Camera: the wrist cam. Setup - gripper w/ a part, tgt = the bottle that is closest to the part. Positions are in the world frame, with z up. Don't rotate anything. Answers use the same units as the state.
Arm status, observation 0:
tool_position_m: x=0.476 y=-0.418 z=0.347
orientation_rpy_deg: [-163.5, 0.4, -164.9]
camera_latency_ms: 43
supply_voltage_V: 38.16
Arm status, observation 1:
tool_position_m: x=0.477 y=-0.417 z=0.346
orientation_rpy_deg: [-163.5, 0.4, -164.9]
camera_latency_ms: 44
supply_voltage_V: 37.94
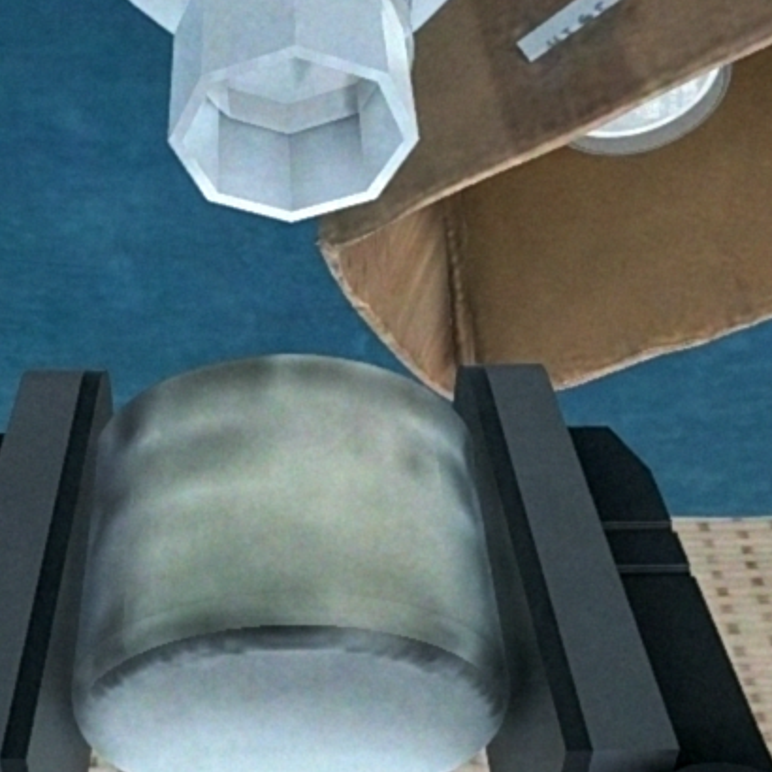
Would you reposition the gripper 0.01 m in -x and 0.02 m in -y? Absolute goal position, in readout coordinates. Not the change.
x=0.467 y=-0.437 z=0.346
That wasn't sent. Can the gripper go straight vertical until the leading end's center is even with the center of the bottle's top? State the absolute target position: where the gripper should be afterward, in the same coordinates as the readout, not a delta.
x=0.477 y=-0.417 z=0.308
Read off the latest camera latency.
44 ms
